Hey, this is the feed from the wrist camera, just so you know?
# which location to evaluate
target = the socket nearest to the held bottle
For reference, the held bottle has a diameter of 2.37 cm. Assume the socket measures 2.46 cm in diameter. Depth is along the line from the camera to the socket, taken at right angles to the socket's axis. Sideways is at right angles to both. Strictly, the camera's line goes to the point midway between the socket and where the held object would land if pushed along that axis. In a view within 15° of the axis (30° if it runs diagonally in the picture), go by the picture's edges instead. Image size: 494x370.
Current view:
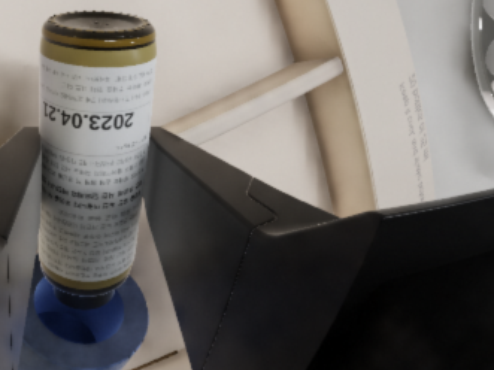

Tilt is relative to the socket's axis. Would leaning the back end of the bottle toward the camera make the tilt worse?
No
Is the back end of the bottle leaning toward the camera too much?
No
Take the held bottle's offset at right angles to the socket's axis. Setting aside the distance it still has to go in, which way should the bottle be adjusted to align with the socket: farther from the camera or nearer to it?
Nearer
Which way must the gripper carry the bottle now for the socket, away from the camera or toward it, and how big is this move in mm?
Toward the camera, 2.5 mm.
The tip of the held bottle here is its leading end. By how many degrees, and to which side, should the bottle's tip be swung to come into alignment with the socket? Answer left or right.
15.7 degrees, left
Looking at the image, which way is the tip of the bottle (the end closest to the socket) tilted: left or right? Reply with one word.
right
